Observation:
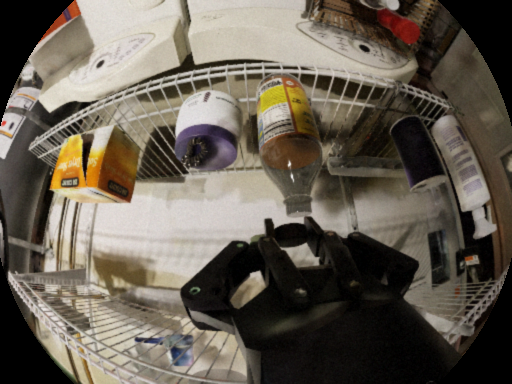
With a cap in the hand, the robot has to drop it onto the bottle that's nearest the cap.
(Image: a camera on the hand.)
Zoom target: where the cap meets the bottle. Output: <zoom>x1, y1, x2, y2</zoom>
<zoom>240, 170, 340, 270</zoom>
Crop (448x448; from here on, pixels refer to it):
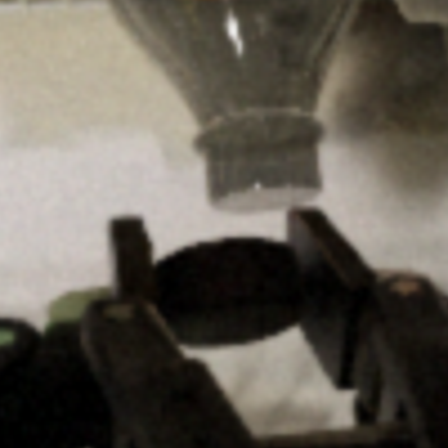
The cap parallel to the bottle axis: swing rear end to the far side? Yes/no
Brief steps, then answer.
If it were straight, the cap would be seen about 81° from end-on
It's seen about 69° from end-on
Its rear end leans 81 - 69 = 12° to the near side, so its leading end points to the far side
=> yes
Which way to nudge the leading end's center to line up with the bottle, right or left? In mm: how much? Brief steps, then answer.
Leading end at [223, 267], bottle at [265, 201]
Gap along the axis ≈ 14.5 mm
Pushed straight on, it lands at [218, 197]
Its miss has a component of 46.6 px left
Scale that way ≈ 4.79 px/mm
Offset = 46.6 / 4.79 = 9.7 mm
=> right, 9.7 mm
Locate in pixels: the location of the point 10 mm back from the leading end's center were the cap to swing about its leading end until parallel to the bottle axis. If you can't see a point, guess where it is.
[226, 316]
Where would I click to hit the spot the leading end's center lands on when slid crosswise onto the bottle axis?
[271, 268]
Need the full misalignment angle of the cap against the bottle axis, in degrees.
12°
